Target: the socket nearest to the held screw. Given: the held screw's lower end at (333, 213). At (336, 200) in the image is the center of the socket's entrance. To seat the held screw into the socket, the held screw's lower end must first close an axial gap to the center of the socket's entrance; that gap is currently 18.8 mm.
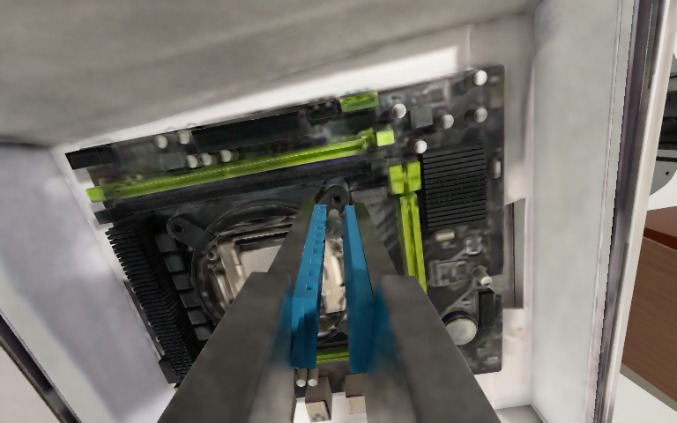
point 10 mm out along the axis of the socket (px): (336, 206)
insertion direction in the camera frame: [0.00, -0.30, 0.95]
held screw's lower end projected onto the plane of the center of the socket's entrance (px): (334, 201)
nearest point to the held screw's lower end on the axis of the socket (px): (336, 212)
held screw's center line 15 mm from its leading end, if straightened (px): (332, 226)

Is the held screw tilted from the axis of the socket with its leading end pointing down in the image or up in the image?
up

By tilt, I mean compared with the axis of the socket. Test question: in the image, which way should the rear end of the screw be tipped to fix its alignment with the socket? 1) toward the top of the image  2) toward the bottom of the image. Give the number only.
1

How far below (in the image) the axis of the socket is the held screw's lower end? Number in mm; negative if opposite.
1
